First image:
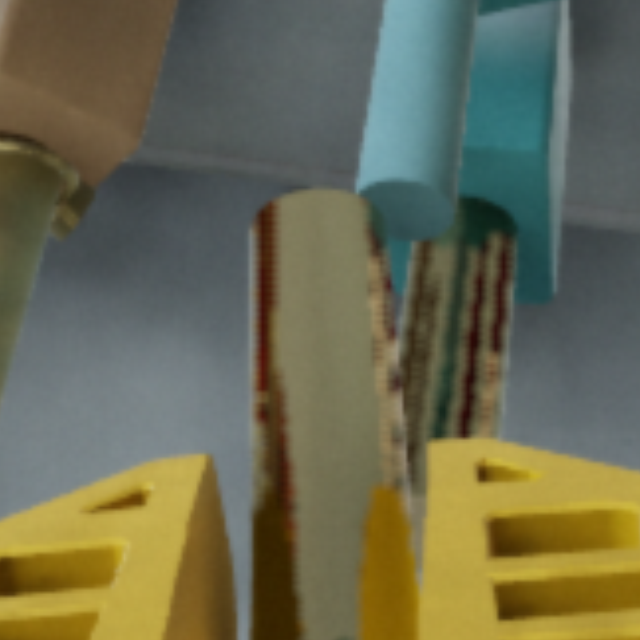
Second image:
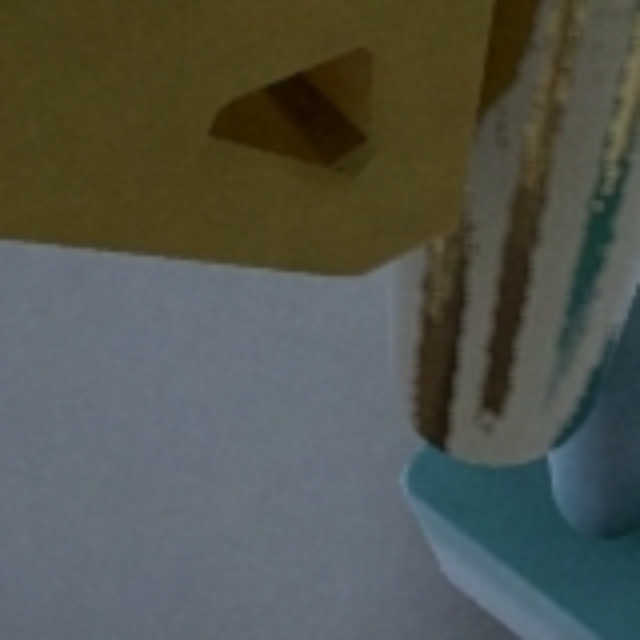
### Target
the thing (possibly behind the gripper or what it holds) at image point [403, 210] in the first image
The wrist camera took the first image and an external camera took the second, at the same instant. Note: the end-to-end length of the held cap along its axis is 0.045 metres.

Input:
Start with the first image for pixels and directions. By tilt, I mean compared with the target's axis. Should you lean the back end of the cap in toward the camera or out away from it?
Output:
away
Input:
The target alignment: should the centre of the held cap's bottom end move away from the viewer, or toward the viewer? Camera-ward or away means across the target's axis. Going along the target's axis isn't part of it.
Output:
Toward
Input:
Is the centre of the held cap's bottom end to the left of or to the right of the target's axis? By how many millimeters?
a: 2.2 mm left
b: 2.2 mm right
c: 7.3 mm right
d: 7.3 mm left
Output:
d
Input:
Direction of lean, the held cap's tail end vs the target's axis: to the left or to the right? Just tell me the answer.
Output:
Right
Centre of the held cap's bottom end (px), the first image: [318, 230]
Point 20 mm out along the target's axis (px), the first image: [377, 400]
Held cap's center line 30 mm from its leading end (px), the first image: [332, 531]
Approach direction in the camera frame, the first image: [0.16, -0.71, 0.69]
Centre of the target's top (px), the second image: [605, 318]
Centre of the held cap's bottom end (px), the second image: [497, 361]
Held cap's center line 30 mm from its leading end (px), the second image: [555, 46]
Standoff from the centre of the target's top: 3.1 mm
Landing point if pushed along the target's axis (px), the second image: [501, 379]
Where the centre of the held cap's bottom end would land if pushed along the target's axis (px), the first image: [323, 203]
